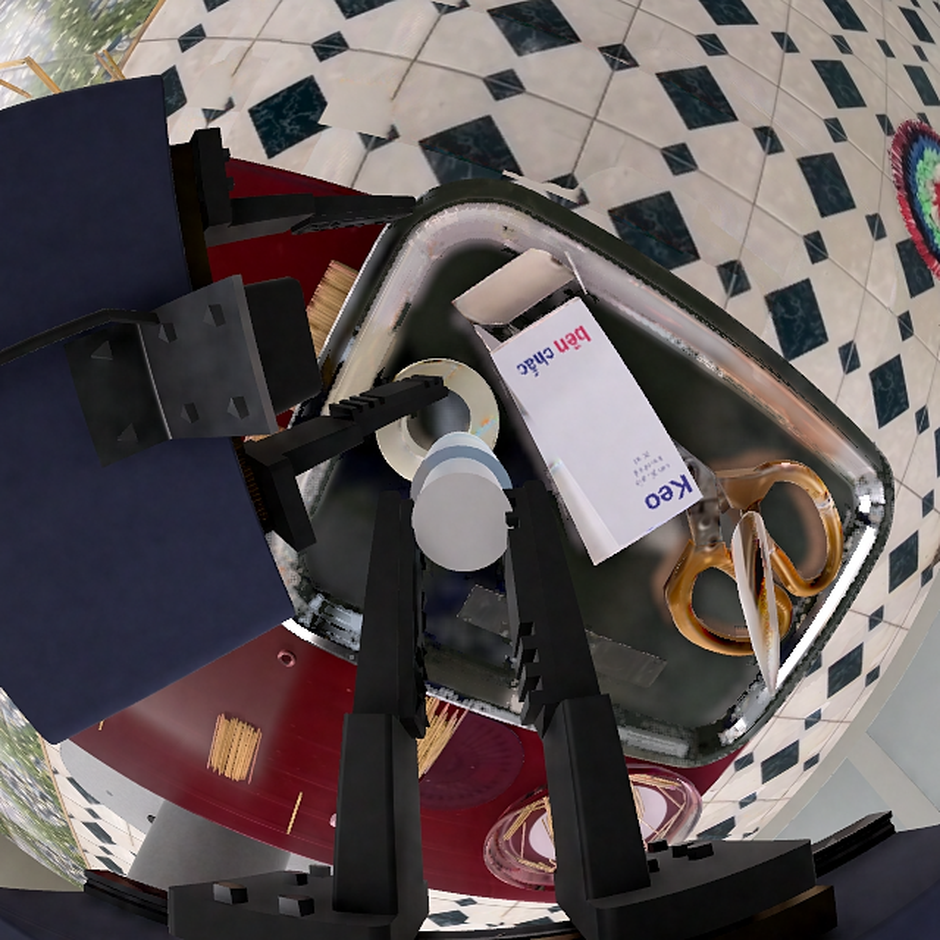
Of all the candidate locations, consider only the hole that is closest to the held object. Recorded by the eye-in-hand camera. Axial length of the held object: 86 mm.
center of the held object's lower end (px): (460, 462)
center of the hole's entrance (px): (436, 423)
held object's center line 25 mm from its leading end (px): (460, 472)
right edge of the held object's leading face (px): (491, 462)
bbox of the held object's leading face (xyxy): [429, 431, 491, 493]
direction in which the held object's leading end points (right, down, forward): [-0.02, -0.13, 0.99]

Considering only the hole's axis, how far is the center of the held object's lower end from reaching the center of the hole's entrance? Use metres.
Hard to tell from nearly end-on: about 0.013 to 0.032 m. A look from the side would settle it.
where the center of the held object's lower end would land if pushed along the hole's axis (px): (460, 451)

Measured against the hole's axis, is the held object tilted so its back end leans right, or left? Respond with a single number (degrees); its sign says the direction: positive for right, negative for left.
0

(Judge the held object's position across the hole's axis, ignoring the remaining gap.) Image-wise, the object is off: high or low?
Low

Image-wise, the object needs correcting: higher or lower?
Higher
